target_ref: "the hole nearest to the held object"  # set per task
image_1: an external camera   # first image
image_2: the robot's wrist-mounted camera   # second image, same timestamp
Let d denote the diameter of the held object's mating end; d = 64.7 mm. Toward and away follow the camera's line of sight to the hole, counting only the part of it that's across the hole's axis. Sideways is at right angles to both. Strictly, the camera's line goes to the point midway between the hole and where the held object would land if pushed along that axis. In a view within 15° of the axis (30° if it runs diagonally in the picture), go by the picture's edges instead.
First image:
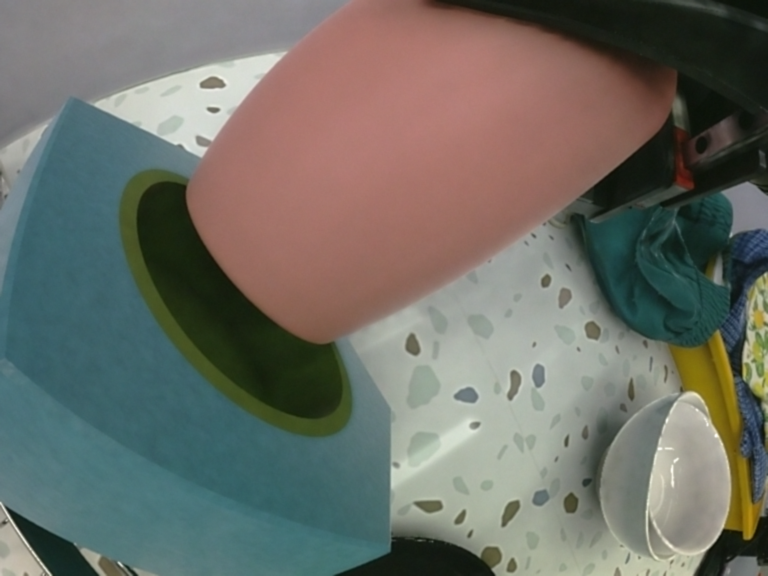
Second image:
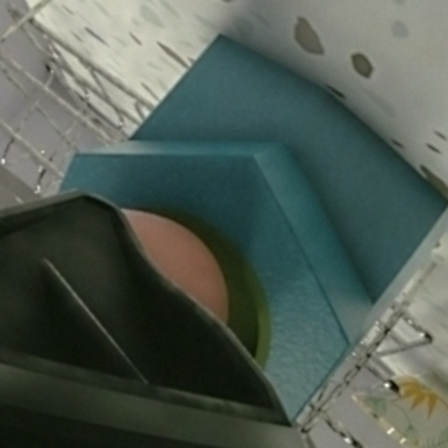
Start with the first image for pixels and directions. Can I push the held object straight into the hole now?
No. Shift the held object 4 mm down in the image and 8 mm towards the camera. Then slide it straight in.
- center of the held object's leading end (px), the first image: (260, 261)
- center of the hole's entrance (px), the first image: (252, 289)
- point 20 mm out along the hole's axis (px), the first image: (319, 234)
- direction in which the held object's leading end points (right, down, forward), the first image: [-0.77, 0.63, 0.05]
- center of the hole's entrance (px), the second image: (161, 320)
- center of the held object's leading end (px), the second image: (152, 297)
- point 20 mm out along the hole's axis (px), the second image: (131, 342)
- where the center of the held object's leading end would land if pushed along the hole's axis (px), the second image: (157, 294)
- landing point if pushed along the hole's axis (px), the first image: (250, 269)
